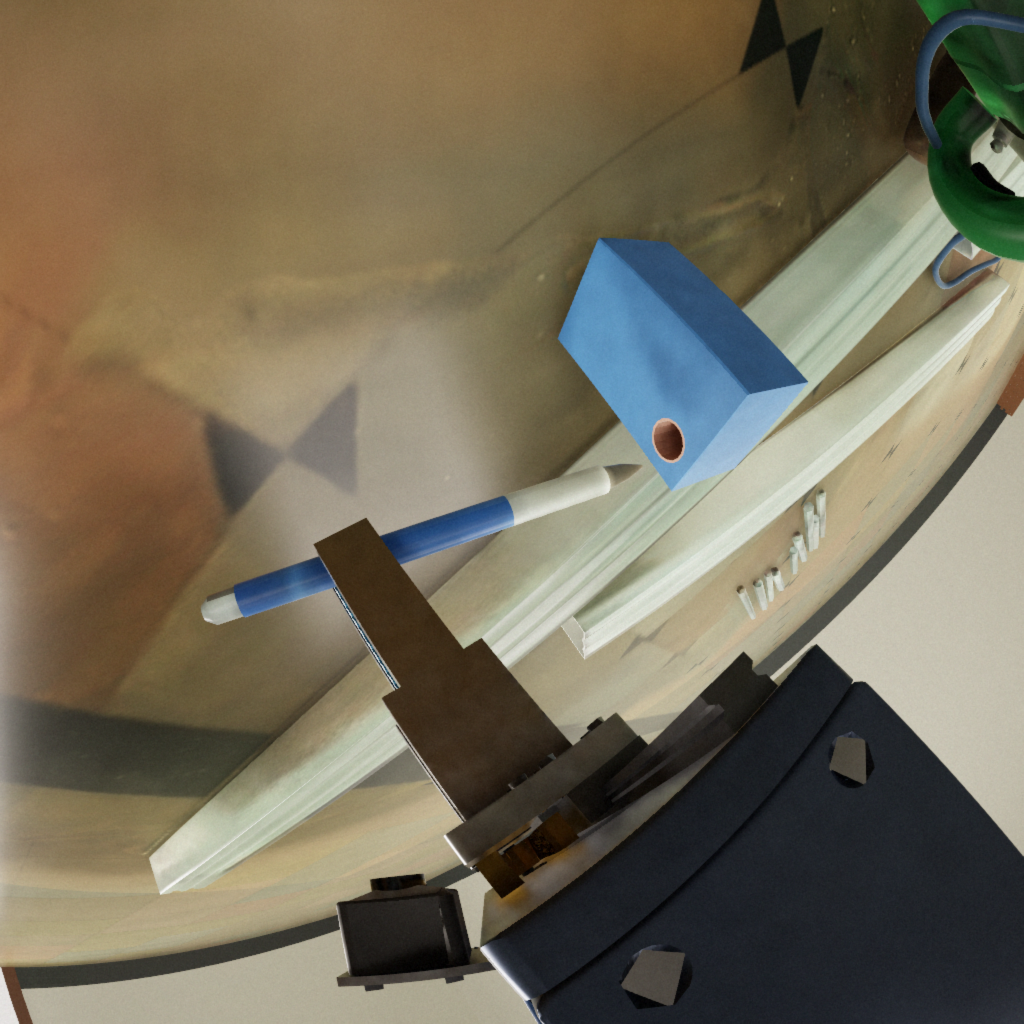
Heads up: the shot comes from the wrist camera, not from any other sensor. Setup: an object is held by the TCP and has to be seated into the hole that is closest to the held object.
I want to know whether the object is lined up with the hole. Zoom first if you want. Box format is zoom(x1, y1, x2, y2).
zoom(550, 340, 730, 520)
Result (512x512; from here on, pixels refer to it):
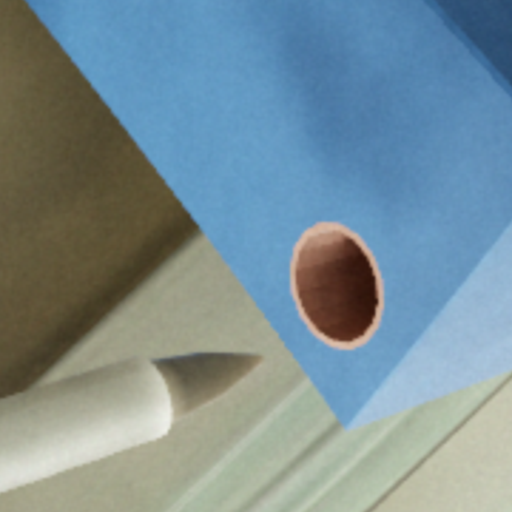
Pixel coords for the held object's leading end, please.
(261, 358)
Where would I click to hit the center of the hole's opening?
(335, 286)
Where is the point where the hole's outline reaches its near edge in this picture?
(375, 273)
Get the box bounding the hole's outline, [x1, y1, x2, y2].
[295, 229, 377, 342]
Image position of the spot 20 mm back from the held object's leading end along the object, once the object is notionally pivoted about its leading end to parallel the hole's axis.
(136, 396)
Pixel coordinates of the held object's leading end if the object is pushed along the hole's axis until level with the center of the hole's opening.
(367, 325)
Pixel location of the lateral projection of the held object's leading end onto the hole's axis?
(228, 315)
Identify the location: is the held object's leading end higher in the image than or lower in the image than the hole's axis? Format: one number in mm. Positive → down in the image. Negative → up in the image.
6.2
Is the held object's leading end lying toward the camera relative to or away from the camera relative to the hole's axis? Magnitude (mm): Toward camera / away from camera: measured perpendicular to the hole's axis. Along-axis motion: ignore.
3.7 mm toward
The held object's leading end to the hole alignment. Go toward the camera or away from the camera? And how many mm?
3.7 mm away
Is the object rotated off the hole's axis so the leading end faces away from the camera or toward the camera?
Toward
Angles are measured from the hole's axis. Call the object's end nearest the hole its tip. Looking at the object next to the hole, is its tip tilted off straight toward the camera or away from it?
Its tip is tilted off toward the camera.
